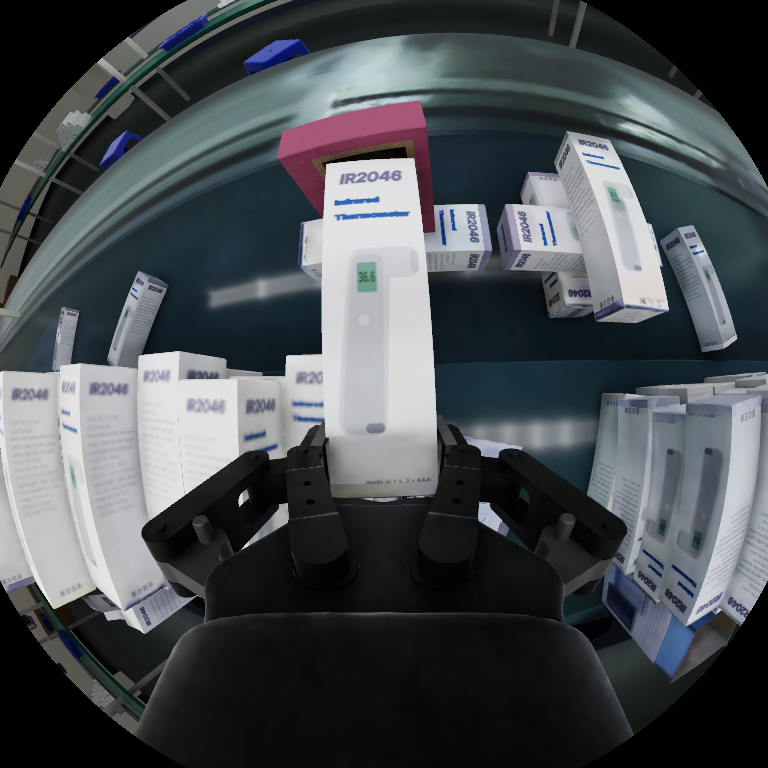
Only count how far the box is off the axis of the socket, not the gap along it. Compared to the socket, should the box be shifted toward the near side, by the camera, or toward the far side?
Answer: Toward the far side, 2 mm.
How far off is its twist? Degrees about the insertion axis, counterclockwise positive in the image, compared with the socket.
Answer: -9
